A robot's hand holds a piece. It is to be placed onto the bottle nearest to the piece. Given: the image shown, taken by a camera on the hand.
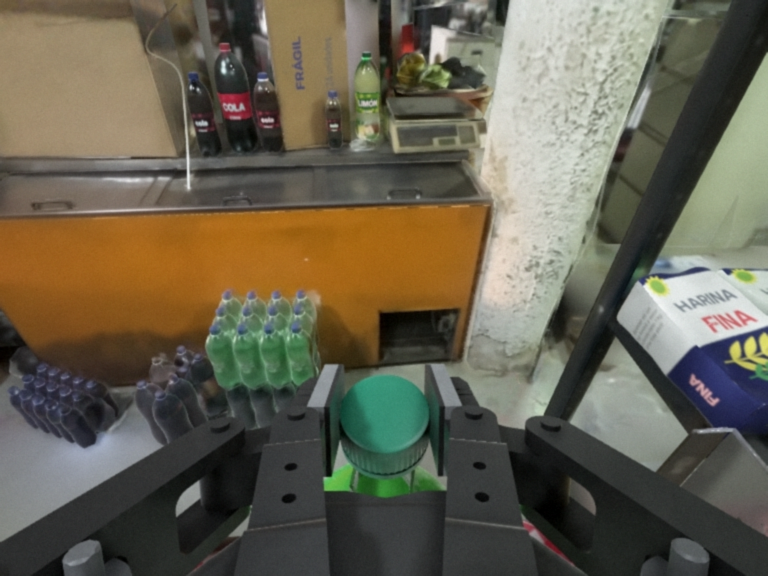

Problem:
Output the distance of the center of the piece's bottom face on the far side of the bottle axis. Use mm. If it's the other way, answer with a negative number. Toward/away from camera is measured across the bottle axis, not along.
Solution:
+3
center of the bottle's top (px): [382, 477]
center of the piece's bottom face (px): [384, 435]
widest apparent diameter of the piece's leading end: 88 px
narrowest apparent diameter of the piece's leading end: 81 px
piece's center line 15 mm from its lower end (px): [384, 411]
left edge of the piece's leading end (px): [340, 434]
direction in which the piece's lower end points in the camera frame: [0.00, 0.77, 0.64]
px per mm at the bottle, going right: 2.6
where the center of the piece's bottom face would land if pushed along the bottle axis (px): [383, 470]
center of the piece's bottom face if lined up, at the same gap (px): [383, 443]
